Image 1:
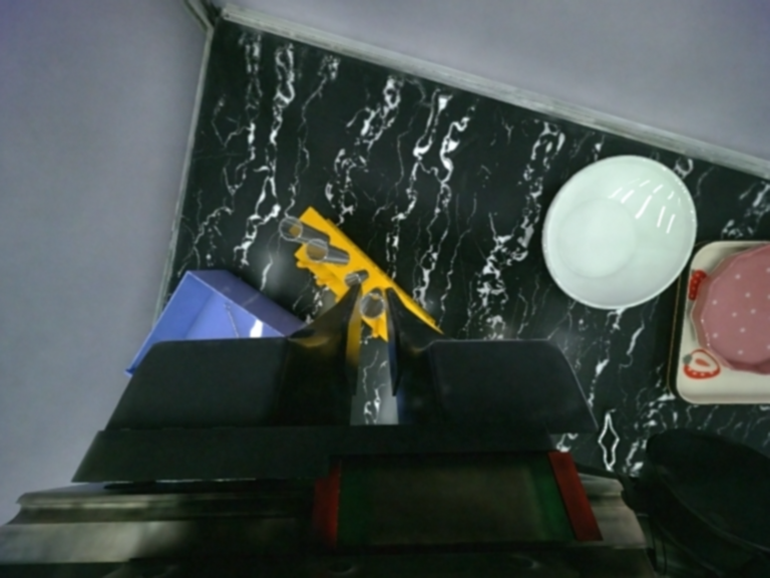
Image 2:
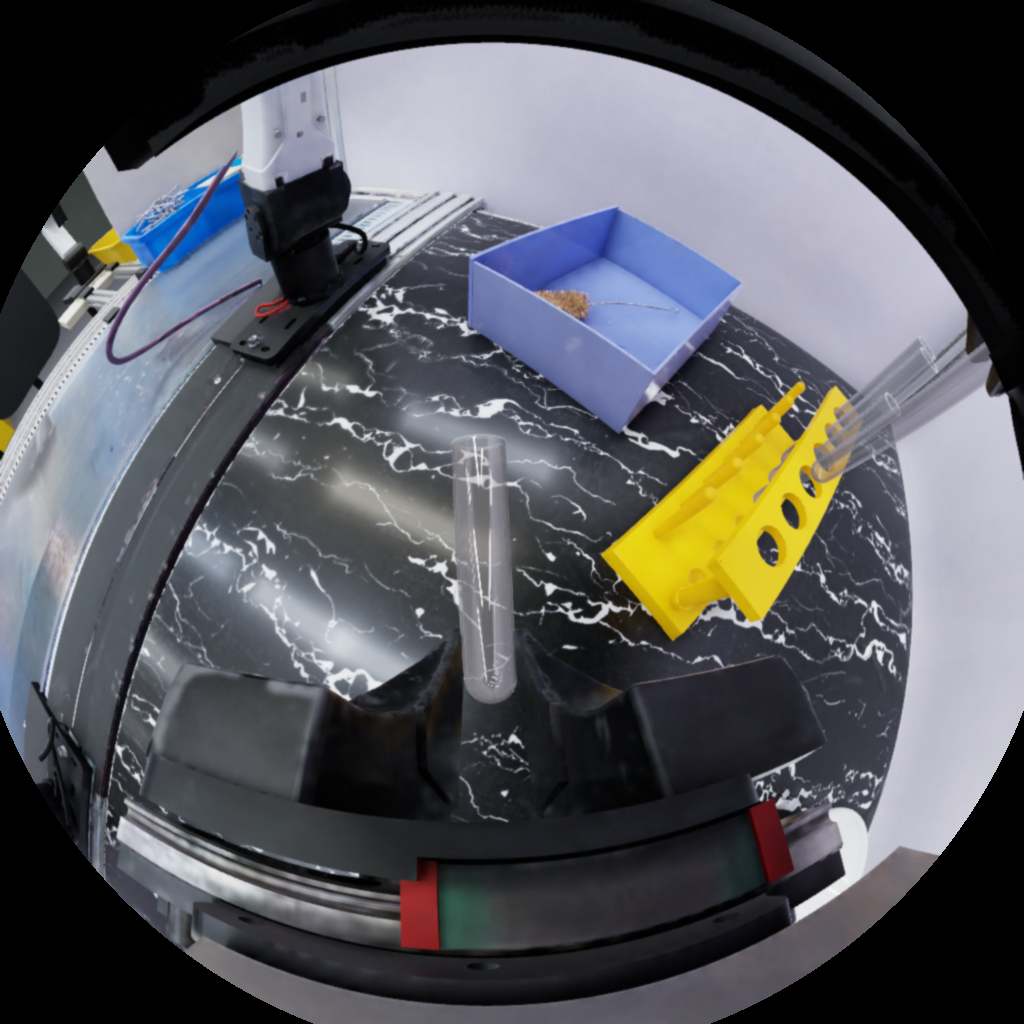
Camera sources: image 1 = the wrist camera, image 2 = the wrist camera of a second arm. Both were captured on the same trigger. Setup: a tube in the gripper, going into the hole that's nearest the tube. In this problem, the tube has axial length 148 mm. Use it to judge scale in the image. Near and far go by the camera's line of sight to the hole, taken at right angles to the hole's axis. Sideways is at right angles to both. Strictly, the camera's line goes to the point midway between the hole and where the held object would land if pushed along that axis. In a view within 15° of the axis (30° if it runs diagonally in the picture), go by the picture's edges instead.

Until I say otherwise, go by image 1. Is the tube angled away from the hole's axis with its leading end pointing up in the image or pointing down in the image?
down

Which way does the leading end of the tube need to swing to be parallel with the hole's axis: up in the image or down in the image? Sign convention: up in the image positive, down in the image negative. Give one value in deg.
4

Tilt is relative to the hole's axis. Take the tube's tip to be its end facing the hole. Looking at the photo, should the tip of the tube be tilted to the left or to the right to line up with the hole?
To the right.

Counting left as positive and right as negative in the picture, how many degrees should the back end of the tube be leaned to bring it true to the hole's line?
2°

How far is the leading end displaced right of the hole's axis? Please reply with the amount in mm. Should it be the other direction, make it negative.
-3.4
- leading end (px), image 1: [376, 293]
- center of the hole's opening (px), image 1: [379, 294]
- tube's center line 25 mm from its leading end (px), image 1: [375, 294]
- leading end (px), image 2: [813, 475]
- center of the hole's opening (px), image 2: [811, 481]
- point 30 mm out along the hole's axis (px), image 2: [844, 459]
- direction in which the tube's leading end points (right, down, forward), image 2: [-0.16, 0.32, 0.93]
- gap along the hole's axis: 1.7 mm
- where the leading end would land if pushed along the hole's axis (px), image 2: [811, 476]
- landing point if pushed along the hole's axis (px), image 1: [376, 293]

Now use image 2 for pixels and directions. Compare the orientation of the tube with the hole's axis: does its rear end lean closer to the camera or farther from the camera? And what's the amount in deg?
3 degrees farther

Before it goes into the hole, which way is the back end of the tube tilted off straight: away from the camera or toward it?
The back end is tilted 3° away from the camera.
